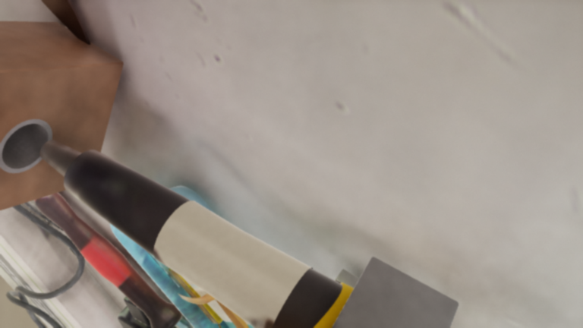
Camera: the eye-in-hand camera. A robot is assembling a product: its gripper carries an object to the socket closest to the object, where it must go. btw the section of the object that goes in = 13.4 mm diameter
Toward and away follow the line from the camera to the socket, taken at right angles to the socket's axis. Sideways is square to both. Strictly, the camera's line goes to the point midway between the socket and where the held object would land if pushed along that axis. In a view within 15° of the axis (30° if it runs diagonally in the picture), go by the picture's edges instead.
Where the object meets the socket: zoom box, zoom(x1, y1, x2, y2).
zoom(0, 40, 250, 290)
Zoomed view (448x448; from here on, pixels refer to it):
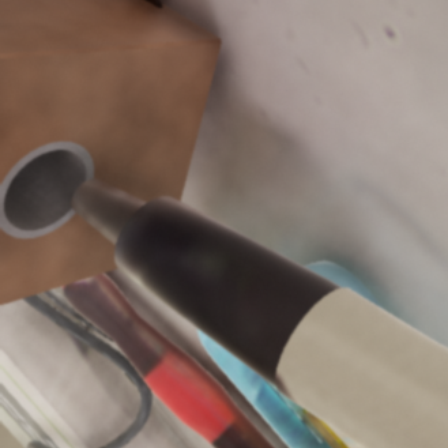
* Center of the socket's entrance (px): [46, 190]
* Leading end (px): [87, 196]
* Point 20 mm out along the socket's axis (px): [137, 256]
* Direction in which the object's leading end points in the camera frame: [-0.84, -0.46, 0.27]
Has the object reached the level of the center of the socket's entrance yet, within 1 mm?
No
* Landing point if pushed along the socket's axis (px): [66, 181]
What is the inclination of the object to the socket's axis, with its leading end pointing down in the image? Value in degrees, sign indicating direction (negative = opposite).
+3
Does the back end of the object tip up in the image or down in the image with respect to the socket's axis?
Up
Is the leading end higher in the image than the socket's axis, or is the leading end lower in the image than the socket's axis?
Higher
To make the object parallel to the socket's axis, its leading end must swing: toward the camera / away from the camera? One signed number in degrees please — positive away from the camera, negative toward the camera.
+1
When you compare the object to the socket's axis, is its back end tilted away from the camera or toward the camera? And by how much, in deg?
Away, 1°
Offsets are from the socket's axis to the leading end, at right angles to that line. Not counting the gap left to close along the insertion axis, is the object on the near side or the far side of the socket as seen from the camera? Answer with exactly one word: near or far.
far
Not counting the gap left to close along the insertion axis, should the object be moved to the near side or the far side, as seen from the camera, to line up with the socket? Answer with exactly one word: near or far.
near
